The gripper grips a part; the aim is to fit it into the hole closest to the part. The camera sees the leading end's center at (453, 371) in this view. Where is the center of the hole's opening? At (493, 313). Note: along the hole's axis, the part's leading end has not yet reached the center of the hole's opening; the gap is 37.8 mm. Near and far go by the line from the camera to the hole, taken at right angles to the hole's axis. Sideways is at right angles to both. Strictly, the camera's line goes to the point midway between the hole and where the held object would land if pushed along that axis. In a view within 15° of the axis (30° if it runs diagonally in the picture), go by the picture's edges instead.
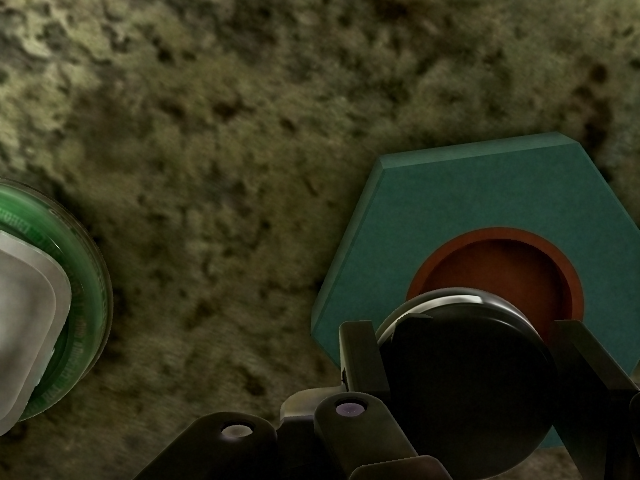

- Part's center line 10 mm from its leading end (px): (461, 391)
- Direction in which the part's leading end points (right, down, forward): [0.01, -0.26, 0.97]
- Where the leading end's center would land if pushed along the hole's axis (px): (431, 309)
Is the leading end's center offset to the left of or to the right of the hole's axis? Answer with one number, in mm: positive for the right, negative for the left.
-14.8
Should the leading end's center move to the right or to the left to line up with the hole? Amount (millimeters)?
Right, 14.8 mm
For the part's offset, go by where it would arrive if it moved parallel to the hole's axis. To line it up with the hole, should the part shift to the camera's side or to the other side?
the other side
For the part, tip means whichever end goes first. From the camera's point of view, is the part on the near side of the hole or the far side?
The near side.
